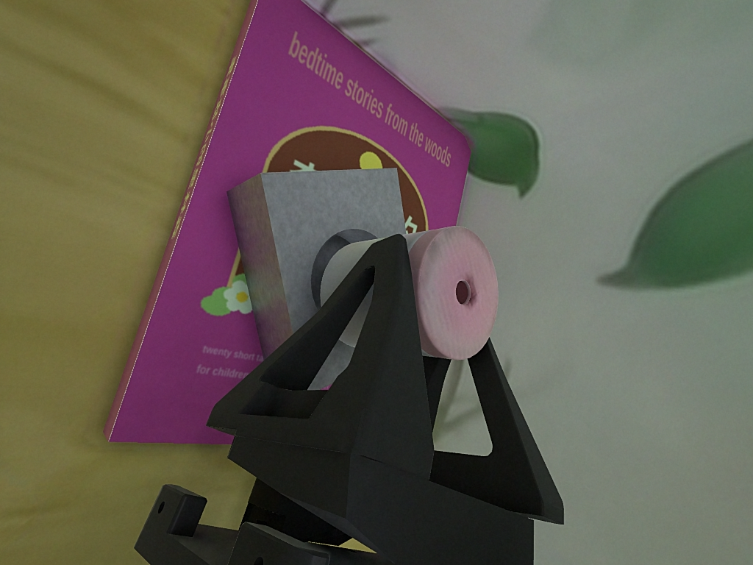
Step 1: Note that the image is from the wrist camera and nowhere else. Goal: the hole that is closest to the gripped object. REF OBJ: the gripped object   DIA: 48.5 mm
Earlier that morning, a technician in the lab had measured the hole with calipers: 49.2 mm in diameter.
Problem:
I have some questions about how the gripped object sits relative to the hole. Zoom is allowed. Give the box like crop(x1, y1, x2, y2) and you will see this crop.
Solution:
crop(260, 200, 500, 440)
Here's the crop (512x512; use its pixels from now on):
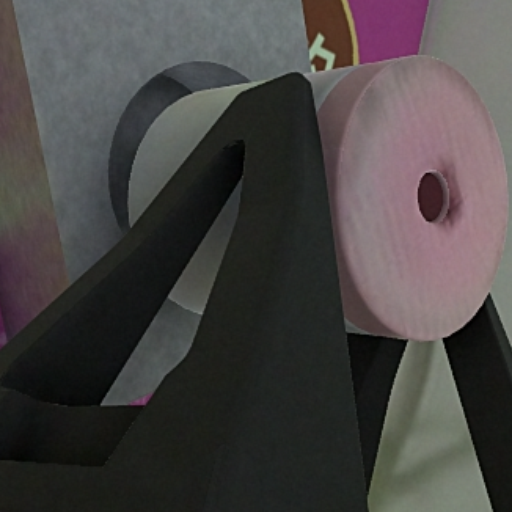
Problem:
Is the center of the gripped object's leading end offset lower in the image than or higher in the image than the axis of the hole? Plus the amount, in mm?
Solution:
Lower, 6.3 mm
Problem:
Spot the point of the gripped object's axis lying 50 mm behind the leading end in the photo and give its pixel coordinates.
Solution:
x=407, y=197
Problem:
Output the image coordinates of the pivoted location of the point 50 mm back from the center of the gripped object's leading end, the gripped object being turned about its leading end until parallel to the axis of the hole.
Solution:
x=399, y=216
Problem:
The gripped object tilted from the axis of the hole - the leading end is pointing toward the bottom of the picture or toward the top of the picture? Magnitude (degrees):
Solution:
Down, 4°
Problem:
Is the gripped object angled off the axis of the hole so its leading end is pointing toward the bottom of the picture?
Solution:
Yes
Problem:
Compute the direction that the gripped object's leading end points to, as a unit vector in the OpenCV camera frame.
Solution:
[-0.66, 0.04, 0.75]
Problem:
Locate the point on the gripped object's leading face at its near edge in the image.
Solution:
x=124, y=198
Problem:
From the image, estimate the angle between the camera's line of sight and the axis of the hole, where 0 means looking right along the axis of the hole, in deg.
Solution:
36°
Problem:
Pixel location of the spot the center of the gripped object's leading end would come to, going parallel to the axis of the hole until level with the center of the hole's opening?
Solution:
x=204, y=201
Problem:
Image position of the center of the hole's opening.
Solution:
x=206, y=172
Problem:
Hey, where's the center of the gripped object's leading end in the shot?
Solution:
x=219, y=202
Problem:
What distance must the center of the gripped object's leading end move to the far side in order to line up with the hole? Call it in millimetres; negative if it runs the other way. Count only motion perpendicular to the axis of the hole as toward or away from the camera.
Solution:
0.1
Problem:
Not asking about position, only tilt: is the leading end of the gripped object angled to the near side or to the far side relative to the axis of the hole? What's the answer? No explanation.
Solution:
Near side
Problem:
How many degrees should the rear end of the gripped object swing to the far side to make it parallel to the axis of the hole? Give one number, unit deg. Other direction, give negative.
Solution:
-2
